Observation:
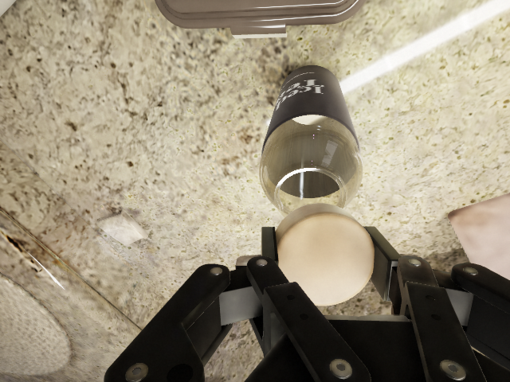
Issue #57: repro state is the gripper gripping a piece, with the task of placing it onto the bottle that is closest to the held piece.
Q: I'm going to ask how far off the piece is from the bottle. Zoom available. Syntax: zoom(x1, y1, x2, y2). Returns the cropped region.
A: zoom(210, 100, 420, 310)
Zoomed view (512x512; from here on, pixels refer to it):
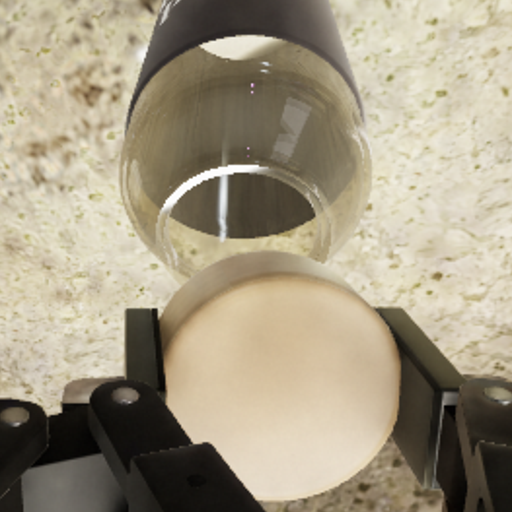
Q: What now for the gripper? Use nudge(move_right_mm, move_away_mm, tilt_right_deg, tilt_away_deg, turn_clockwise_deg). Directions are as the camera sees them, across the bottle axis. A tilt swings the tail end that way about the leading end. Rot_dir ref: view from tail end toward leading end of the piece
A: nudge(-4.1, -18.3, -9, 20, 0)
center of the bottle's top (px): (241, 240)
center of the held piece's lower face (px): (260, 353)
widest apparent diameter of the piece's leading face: 221 px
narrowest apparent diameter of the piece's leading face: 201 px
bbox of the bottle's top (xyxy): [155, 164, 332, 307]
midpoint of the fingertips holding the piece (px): (257, 342)
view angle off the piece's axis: 25 degrees
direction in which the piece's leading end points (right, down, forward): [0.02, -0.22, 0.97]
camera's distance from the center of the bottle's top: 17.6 cm
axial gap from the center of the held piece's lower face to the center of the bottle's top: 19.1 mm
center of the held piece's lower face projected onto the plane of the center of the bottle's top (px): (259, 300)
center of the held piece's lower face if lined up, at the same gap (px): (241, 289)
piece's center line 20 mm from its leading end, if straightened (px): (262, 420)
